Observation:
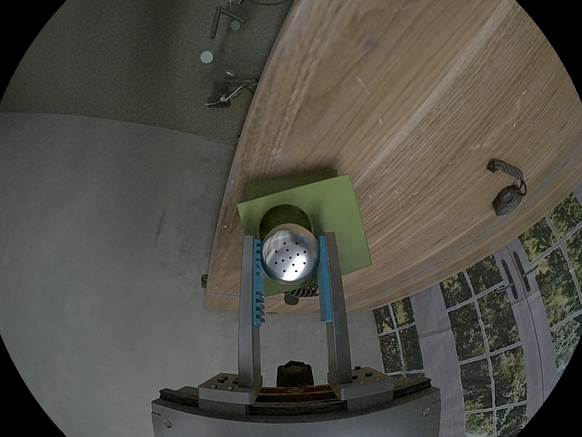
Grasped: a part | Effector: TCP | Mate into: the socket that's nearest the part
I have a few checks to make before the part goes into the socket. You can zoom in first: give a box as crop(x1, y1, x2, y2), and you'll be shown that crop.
crop(210, 160, 370, 320)
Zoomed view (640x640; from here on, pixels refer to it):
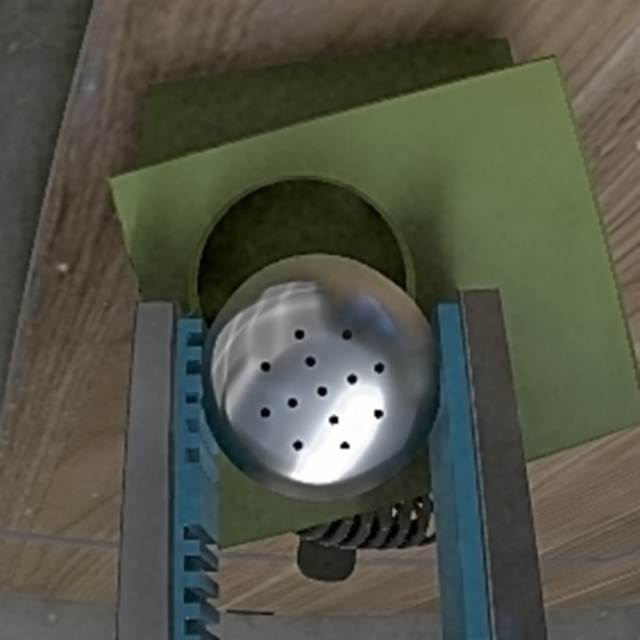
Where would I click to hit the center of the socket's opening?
x=302, y=289
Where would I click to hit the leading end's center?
x=317, y=363
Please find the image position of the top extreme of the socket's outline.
x=302, y=174
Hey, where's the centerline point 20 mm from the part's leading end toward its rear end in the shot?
x=321, y=388
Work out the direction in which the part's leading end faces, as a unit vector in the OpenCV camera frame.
[-0.03, -0.02, 1.00]
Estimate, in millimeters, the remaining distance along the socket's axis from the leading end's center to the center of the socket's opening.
Can't tell exactly from nearly end-on: probably 3 to 18 mm. A look from the side would settle it.
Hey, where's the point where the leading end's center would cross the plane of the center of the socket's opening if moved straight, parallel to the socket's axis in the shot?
x=316, y=352
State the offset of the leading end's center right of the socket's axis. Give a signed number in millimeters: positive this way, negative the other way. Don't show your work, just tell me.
+2
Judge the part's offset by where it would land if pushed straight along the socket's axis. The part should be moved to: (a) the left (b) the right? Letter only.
a
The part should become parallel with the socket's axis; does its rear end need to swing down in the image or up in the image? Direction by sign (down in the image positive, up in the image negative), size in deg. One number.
-1
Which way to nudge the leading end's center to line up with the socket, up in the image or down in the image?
Up
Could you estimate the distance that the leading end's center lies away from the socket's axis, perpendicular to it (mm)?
11 mm
